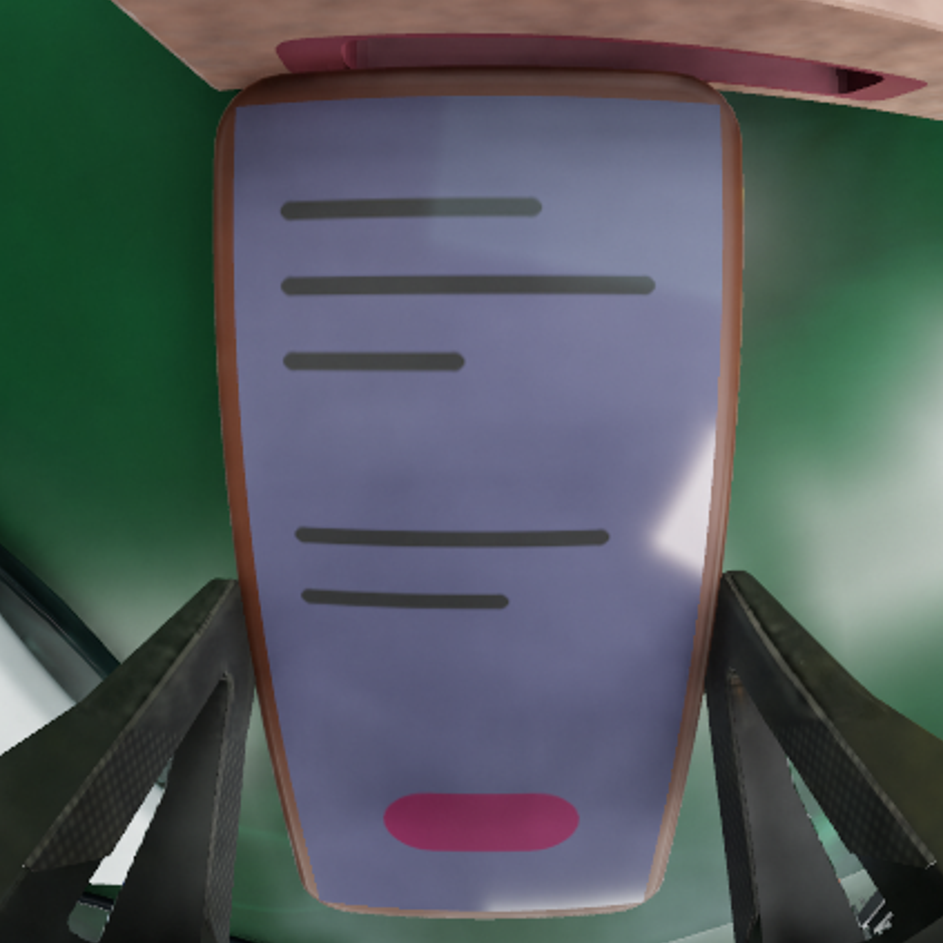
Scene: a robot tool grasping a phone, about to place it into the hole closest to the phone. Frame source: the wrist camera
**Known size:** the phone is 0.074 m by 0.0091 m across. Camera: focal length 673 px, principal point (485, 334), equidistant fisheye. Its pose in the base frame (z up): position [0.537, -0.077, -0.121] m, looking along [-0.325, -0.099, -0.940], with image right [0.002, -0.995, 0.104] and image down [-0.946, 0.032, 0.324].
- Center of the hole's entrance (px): (636, 59)
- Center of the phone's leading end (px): (477, 69)
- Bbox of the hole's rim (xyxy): [337, 40, 893, 95]
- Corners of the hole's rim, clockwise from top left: (337, 40), (893, 77), (843, 95), (348, 71)
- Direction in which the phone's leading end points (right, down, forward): [0.00, -0.99, -0.11]
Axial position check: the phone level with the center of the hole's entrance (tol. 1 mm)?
Yes
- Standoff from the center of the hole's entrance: 0.6 mm
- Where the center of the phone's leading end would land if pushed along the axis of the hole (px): (477, 65)
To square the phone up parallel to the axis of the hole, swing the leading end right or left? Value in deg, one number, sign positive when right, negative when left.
-1
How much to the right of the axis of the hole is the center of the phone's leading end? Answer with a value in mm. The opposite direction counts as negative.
-21.9
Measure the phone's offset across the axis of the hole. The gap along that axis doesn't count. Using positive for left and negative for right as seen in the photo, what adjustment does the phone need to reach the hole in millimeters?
-21.9 mm
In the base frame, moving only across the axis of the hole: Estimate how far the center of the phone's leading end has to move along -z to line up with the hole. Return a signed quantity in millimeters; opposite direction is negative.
-5.1
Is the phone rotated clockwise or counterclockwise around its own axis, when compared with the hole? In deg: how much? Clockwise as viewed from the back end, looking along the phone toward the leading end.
Counterclockwise, 6°
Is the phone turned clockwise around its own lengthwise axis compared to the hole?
No
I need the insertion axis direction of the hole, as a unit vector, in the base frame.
[0.97, 0.00, -0.23]
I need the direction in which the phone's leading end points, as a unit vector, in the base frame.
[0.98, -0.02, -0.22]
